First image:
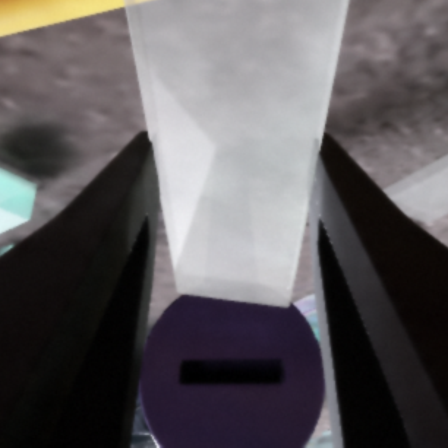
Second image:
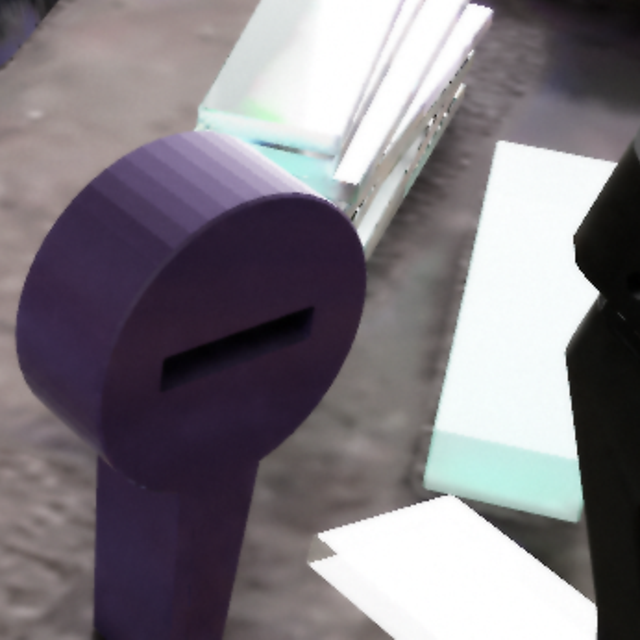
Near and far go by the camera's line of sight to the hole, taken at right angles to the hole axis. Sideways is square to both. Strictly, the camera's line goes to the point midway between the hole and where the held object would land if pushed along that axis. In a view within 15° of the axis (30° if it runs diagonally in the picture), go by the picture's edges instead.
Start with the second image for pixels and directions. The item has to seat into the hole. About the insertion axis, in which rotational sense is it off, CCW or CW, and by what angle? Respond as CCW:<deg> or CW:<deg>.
CW:7.9
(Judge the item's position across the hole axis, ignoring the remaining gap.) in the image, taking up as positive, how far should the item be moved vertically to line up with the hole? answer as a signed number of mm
+7 mm
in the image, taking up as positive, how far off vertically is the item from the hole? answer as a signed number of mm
-7 mm
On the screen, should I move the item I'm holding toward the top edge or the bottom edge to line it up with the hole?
top
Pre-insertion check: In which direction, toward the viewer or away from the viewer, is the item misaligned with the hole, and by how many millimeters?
Away from the viewer, 7 mm
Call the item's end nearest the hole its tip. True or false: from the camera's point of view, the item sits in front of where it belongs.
False
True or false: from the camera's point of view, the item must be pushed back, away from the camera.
False
